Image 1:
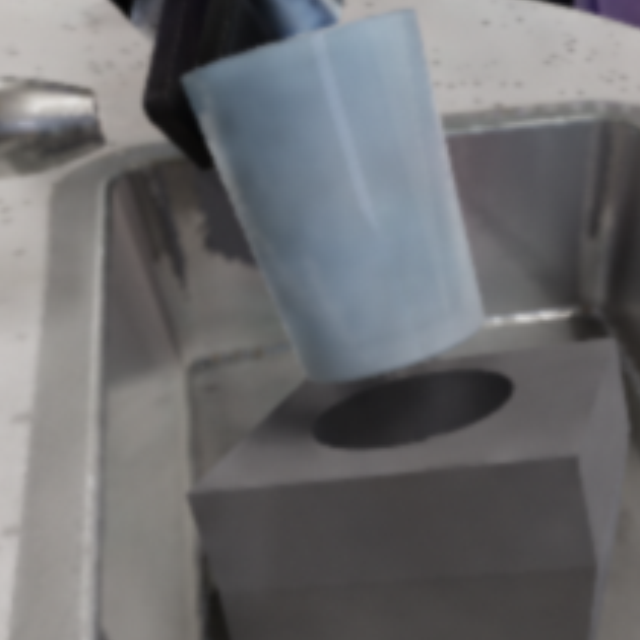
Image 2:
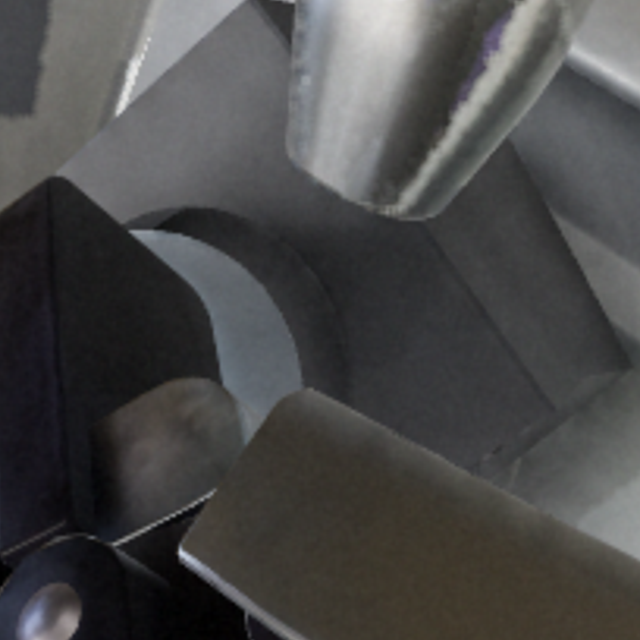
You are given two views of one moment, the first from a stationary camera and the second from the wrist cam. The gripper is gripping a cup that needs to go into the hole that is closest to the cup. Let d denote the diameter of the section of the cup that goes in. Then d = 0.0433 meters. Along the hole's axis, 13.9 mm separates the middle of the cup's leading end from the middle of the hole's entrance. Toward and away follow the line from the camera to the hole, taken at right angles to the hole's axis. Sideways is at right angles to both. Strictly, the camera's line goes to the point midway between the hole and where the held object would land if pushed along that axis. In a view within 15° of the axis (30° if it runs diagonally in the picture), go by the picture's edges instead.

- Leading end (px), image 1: [395, 348]
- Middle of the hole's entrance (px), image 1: [412, 406]
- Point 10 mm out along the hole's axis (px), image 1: [402, 364]
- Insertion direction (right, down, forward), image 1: [0.20, 0.91, 0.37]
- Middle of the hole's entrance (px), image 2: [193, 371]
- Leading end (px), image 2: [153, 388]
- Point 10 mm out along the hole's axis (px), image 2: [161, 384]
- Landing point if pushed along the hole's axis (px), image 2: [197, 369]
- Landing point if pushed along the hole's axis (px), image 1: [409, 406]

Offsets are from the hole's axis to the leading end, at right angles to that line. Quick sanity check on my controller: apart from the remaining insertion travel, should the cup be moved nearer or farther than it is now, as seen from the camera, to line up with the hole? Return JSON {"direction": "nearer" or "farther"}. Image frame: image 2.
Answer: {"direction": "farther"}

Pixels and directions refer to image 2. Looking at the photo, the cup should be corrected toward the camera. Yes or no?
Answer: No

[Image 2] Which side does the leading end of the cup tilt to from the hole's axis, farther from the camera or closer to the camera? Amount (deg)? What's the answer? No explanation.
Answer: 4.5° farther

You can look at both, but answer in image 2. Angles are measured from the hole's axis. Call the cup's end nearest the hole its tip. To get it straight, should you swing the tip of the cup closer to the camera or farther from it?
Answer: closer

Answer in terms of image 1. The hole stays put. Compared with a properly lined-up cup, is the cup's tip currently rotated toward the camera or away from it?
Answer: The tip is rotated 2.5° toward the camera.

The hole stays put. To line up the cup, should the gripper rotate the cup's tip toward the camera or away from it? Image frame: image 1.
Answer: Rotate the tip 2.5° away from the camera.

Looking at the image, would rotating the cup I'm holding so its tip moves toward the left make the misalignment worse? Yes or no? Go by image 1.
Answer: No

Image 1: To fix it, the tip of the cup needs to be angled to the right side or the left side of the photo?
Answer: It needs to be angled to the left side.
